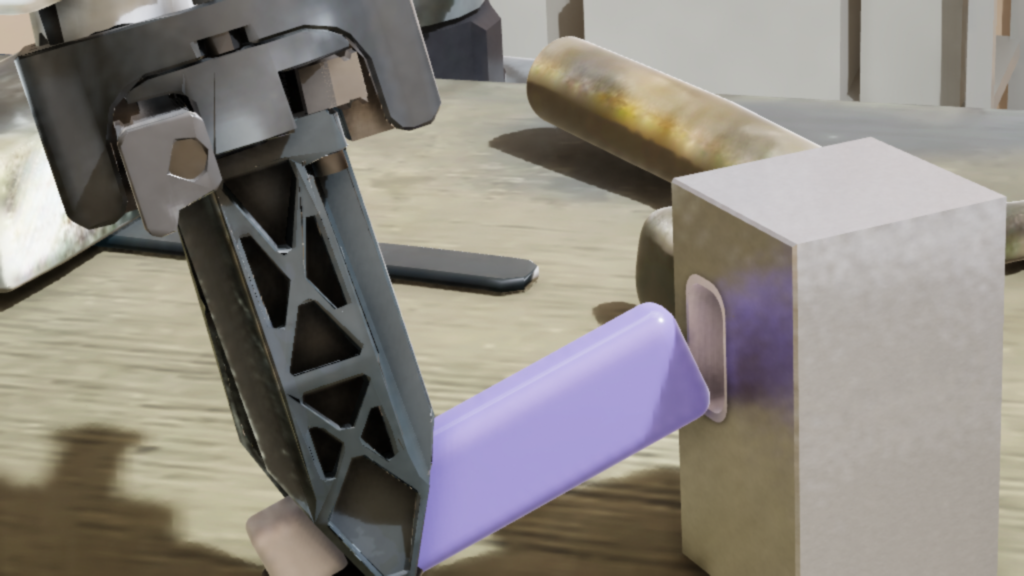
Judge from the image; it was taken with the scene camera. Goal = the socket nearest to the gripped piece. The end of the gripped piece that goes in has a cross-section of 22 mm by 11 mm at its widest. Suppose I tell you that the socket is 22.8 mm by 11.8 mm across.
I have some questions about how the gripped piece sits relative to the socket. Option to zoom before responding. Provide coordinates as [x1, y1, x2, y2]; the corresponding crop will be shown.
[230, 66, 740, 576]
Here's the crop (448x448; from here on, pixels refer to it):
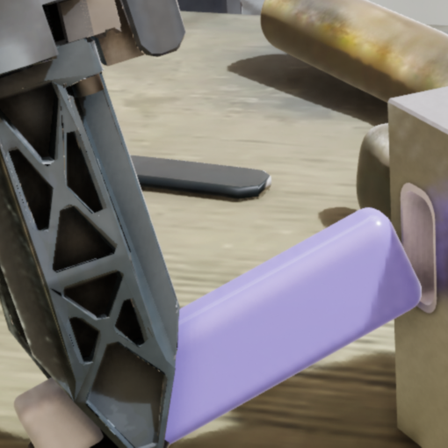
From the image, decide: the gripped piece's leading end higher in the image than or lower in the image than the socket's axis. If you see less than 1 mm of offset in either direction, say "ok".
ok
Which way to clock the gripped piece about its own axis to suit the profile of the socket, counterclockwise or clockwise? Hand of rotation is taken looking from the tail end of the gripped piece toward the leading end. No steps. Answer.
clockwise
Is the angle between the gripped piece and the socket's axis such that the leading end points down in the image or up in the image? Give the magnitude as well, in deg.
up, 15 degrees
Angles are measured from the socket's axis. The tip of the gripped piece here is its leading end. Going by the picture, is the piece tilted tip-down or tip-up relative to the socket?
tip-up
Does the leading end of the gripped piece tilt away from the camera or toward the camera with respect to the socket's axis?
toward
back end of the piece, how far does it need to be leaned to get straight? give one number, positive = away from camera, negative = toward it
-17°
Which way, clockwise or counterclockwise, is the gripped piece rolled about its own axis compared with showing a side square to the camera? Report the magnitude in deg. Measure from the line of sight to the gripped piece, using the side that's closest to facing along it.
clockwise, 23 degrees
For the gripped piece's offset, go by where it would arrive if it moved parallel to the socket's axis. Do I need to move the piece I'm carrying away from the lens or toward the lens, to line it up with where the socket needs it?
I need to move it away from the lens.
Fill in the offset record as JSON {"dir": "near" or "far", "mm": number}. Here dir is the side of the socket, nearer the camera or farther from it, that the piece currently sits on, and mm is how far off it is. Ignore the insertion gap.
{"dir": "near", "mm": 0.8}
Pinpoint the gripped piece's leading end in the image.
x=402, y=250
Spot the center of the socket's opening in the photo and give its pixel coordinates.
x=418, y=248
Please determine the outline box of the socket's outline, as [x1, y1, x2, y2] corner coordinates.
[402, 190, 434, 305]
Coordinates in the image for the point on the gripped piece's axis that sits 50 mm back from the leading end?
x=179, y=374
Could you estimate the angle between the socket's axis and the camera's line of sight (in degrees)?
63 degrees
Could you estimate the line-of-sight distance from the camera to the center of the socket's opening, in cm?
40.8 cm
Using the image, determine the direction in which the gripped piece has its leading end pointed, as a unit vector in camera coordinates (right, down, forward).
[0.87, -0.48, 0.11]
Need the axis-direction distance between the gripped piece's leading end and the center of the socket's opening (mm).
3.9 mm
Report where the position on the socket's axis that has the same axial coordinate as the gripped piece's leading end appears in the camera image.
x=401, y=252
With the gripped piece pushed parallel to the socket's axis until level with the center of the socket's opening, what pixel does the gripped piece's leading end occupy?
x=419, y=245
